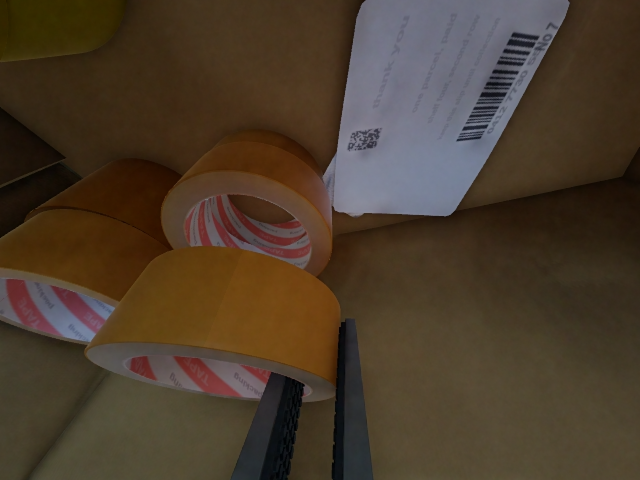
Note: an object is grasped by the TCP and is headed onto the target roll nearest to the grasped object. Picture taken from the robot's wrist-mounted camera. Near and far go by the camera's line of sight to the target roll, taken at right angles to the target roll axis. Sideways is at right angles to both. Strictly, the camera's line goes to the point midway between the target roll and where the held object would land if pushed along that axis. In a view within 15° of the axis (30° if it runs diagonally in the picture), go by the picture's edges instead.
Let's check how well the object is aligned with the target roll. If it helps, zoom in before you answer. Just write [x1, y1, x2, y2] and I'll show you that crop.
[90, 70, 430, 410]
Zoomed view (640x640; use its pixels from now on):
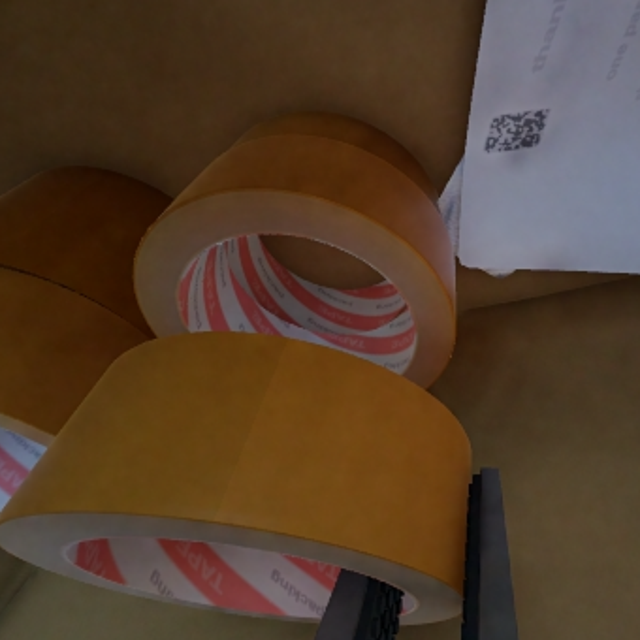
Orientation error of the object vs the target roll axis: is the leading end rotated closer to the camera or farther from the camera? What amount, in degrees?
Closer, 4 deg
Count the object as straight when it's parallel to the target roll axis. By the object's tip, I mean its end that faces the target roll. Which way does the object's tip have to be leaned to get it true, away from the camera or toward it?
Away
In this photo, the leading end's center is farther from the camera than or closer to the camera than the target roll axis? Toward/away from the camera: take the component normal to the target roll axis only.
Farther
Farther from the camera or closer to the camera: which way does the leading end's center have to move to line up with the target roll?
Closer
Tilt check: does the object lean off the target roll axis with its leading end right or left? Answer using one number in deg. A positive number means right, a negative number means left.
1
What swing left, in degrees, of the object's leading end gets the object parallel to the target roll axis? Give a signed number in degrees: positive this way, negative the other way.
1
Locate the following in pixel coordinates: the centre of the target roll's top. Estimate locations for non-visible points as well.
(302,332)
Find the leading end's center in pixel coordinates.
(297,445)
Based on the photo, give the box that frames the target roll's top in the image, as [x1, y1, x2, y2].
[131, 188, 455, 418]
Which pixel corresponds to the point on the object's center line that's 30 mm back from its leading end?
(260,562)
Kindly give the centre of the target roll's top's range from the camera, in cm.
14.4 cm
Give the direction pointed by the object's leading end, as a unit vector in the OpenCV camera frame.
[0.07, -0.73, 0.68]
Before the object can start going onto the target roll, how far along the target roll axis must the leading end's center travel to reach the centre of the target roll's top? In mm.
34.6 mm
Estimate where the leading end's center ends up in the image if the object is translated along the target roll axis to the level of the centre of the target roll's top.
(323,355)
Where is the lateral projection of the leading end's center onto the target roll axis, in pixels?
(270,423)
